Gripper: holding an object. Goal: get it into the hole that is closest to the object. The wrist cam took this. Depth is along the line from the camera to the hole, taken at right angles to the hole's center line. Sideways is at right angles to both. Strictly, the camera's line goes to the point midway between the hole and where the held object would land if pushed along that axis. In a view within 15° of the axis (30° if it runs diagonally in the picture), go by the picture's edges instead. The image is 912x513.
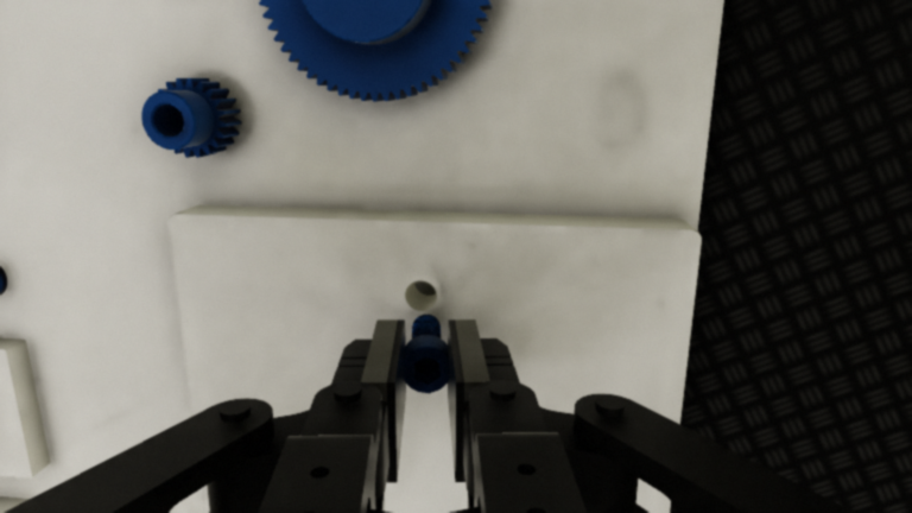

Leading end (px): (426, 326)
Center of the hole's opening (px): (421, 296)
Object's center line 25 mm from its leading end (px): (426, 365)
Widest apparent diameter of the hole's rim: 31 px
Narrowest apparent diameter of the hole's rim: 29 px
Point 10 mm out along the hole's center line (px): (414, 308)
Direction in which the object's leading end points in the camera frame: [-0.05, -0.27, 0.96]
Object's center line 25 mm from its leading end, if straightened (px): (409, 365)

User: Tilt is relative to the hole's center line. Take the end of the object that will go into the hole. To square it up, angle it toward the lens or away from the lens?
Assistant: Toward the lens

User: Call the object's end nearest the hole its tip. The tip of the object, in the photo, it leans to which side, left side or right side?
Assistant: left

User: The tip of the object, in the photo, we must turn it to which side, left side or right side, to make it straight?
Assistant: right

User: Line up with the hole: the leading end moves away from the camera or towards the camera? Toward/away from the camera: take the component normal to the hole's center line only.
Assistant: Towards
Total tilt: 10°
